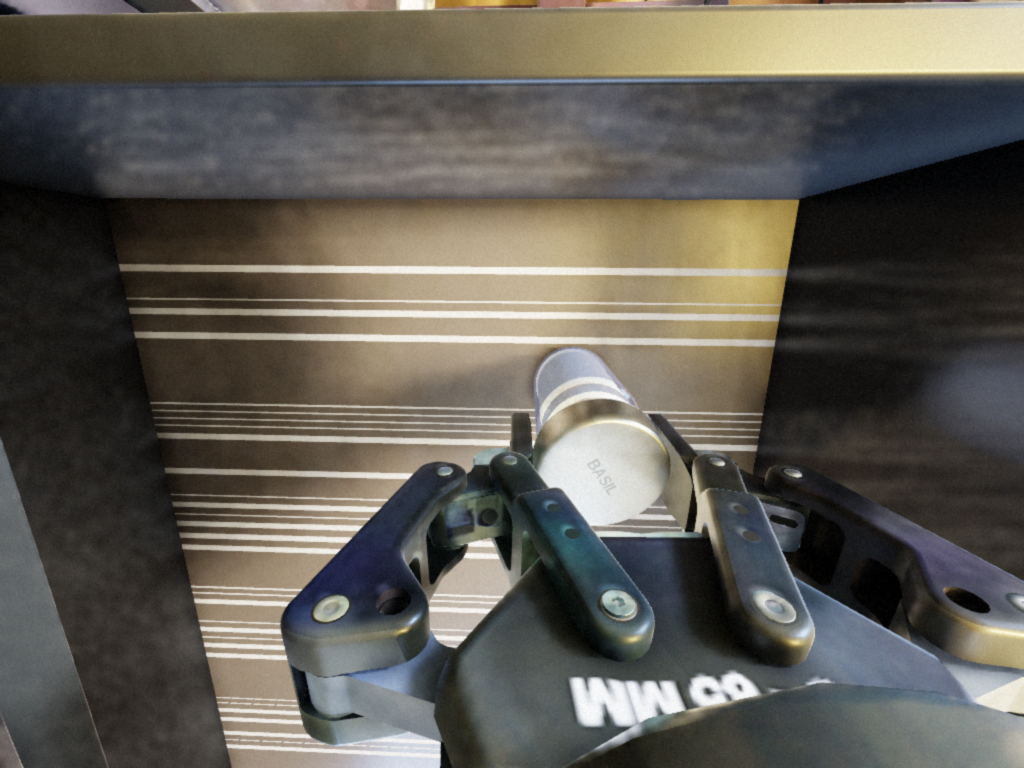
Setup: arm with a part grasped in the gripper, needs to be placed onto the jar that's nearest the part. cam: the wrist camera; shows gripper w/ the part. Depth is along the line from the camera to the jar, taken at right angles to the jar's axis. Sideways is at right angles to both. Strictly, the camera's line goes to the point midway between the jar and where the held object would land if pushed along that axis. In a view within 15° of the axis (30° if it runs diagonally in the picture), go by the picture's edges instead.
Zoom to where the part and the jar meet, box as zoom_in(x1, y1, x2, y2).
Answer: zoom_in(480, 320, 700, 540)
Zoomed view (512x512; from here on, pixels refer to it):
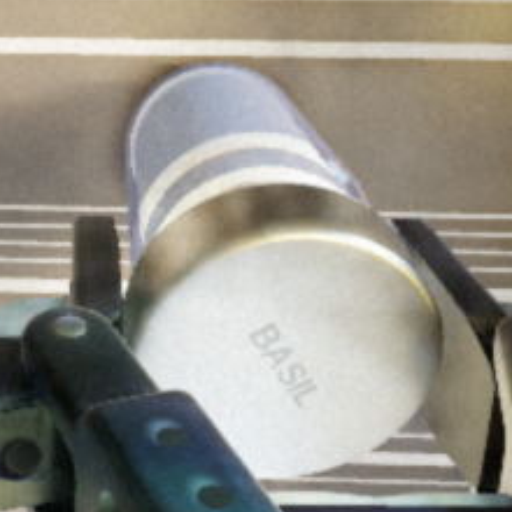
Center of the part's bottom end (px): (267, 307)
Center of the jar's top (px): (253, 254)
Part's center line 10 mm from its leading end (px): (281, 349)
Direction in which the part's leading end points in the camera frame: [-0.02, -0.46, 0.89]
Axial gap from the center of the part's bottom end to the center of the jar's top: 2.42 cm
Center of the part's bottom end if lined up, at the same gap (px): (275, 311)
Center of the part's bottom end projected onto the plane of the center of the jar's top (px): (247, 250)

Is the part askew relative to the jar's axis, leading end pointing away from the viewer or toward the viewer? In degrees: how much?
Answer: 13 deg toward

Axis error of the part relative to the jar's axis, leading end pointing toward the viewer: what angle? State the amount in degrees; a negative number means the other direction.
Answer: 13

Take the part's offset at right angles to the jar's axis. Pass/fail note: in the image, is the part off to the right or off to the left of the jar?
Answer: Off to the left

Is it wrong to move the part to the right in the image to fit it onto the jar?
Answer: No
